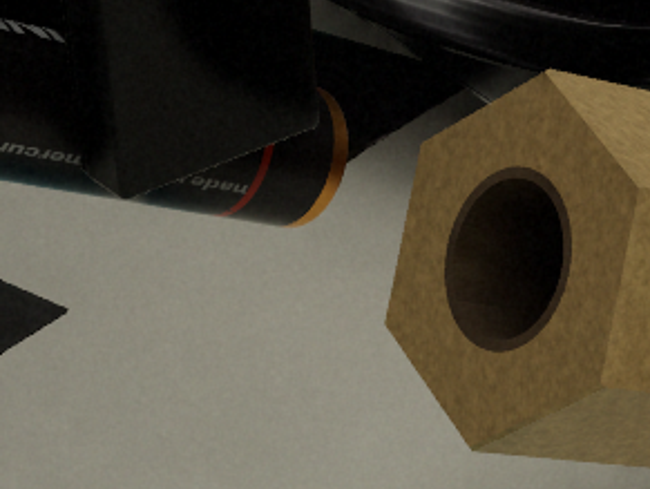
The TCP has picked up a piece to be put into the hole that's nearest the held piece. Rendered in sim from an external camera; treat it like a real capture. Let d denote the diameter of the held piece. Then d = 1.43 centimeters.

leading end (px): [306, 158]
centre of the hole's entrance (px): [506, 258]
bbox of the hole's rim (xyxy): [452, 178, 563, 339]
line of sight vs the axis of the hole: 48 deg
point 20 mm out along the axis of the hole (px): [361, 235]
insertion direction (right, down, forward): [0.68, 0.18, 0.71]
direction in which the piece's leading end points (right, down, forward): [0.68, 0.19, 0.71]
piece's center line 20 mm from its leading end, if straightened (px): [138, 128]
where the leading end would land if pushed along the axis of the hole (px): [530, 198]
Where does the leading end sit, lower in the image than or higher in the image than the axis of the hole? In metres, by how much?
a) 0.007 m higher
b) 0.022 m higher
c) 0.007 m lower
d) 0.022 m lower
a
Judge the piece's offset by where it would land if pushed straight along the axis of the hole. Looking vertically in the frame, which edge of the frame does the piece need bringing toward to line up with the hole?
The bottom edge
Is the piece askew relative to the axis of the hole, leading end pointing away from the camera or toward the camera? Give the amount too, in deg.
0 deg
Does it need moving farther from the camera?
Yes.
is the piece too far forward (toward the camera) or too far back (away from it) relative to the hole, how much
too far forward, 2 mm
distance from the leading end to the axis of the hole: 0.007 m
